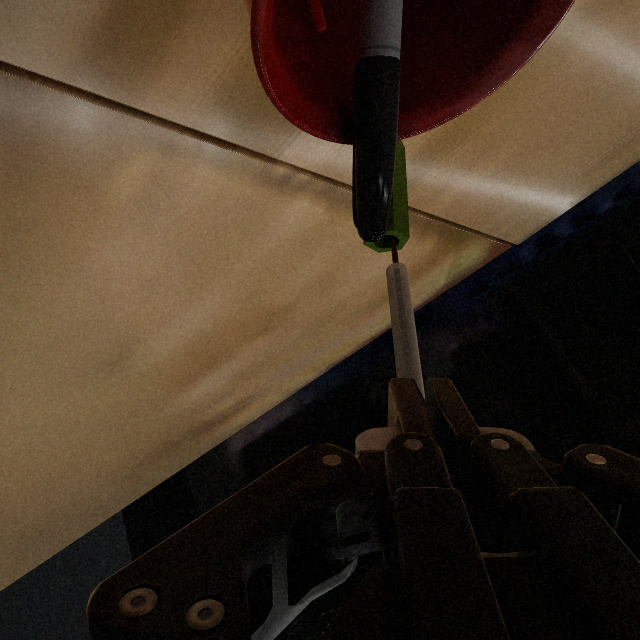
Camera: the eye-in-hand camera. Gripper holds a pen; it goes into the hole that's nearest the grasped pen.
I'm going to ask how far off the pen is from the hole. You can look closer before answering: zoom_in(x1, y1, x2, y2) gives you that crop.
zoom_in(330, 200, 450, 320)
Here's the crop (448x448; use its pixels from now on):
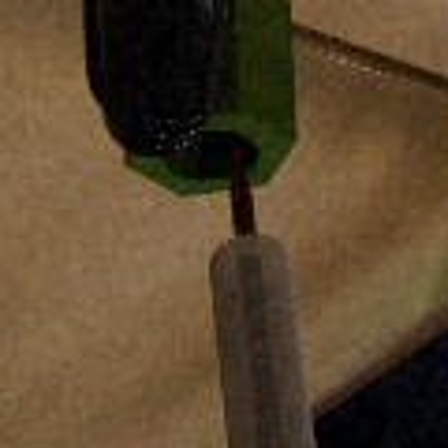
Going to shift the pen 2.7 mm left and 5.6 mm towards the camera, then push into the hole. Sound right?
No. That move goes the wrong way. Tilt the pen's back end 3 degrees left and 16 degrees away from the camera, pivoting on its leading end. Move the pen 2.7 mm left and 5.6 mm away from the camera. Then slide it straight in.
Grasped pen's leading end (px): (235, 151)
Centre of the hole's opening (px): (210, 155)
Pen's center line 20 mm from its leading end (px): (252, 291)
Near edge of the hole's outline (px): (208, 130)
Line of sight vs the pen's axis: 44 degrees
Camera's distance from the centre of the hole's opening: 23.1 cm
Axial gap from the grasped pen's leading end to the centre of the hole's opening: 3.0 mm
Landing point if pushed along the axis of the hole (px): (234, 126)
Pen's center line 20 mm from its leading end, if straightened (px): (242, 323)
